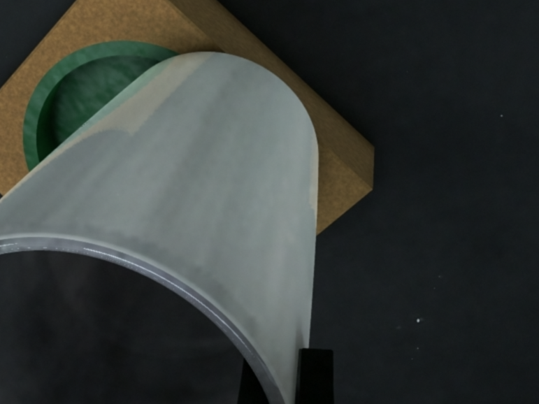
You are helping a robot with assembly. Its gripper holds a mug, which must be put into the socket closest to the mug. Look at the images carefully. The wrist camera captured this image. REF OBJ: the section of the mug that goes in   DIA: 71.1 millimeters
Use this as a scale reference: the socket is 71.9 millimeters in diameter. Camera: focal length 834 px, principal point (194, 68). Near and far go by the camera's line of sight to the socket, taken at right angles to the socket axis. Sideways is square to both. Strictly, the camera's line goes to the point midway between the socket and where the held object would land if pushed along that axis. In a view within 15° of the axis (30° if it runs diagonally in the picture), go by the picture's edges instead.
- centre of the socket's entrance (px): (134, 154)
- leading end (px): (213, 149)
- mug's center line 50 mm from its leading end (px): (177, 225)
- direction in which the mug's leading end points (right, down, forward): [0.22, -0.33, 0.92]
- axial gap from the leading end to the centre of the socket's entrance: 2.6 mm
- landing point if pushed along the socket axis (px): (215, 145)
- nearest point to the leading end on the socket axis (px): (132, 157)
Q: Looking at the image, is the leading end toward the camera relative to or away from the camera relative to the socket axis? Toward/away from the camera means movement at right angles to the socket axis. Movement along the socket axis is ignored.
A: toward
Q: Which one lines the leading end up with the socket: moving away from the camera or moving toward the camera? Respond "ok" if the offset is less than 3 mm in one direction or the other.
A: away
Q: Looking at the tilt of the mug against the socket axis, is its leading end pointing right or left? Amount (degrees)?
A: right, 1°
